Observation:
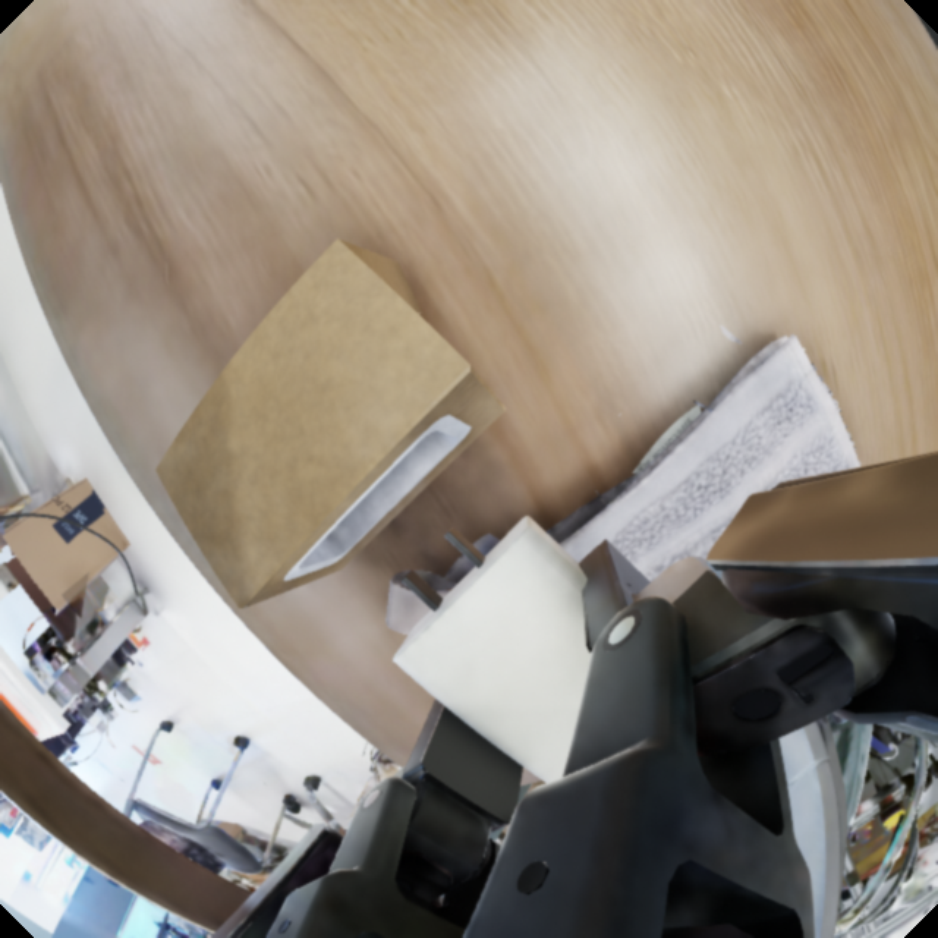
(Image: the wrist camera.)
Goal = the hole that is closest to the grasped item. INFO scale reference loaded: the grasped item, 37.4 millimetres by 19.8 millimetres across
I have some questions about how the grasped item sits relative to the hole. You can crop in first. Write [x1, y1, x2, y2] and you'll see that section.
[210, 300, 740, 830]
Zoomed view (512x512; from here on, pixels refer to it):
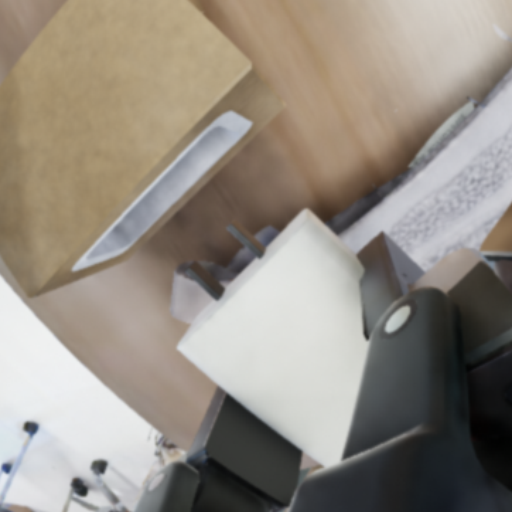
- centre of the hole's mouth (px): [163, 195]
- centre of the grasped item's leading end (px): [210, 244]
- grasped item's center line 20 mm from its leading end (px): [280, 310]
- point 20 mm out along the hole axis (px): [228, 270]
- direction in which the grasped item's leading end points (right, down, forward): [-0.72, -0.69, 0.07]
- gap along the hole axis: 13.7 mm
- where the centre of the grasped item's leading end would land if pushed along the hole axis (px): [167, 195]
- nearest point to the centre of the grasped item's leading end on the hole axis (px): [207, 246]
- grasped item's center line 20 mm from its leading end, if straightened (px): [275, 317]
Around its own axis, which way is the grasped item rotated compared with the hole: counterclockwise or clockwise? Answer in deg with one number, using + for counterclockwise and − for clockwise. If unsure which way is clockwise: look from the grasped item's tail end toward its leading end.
-2
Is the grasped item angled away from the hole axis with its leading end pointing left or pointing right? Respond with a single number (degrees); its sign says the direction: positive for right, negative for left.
-5
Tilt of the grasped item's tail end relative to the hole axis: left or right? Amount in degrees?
5° right
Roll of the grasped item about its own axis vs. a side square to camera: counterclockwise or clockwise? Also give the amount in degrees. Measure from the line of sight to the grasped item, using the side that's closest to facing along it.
17° counterclockwise
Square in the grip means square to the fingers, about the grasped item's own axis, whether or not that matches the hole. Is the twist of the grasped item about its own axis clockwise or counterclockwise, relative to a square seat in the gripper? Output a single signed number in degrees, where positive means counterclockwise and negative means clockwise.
-9
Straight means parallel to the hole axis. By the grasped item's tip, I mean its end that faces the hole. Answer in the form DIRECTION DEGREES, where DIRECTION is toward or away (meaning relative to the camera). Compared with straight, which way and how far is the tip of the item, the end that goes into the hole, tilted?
toward 4
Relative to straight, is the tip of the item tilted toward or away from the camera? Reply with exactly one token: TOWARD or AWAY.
TOWARD
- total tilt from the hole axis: 6°
